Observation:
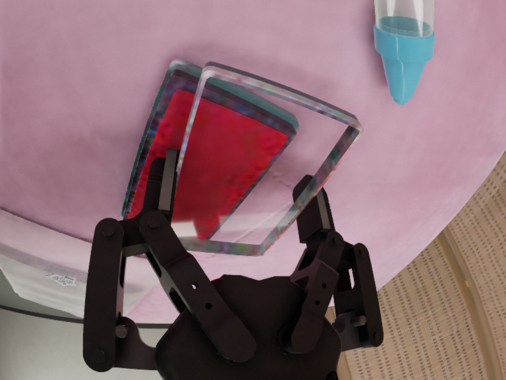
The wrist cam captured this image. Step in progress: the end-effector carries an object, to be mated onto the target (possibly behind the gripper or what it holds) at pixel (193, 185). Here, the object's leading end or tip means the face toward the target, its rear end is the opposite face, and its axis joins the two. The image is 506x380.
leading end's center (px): (243, 186)
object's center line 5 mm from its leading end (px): (244, 193)
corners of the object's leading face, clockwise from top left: (204, 59), (362, 113), (263, 246), (164, 236)
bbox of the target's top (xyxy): [121, 73, 302, 244]
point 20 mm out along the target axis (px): (192, 212)
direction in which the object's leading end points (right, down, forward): [-0.11, -0.75, 0.65]
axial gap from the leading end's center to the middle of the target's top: 8.8 mm
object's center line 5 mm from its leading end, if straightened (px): (244, 193)
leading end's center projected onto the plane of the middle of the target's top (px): (242, 175)
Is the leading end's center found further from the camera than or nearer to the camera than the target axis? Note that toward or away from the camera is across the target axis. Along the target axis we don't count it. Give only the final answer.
nearer
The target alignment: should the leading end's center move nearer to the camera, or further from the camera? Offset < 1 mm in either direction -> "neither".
further
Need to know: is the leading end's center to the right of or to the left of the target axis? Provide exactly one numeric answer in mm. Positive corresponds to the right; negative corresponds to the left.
29.5
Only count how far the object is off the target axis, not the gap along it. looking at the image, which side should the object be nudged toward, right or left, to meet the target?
left
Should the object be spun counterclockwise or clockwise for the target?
Clockwise
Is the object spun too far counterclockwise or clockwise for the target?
Counterclockwise
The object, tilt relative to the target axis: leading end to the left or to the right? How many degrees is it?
right, 0.6°
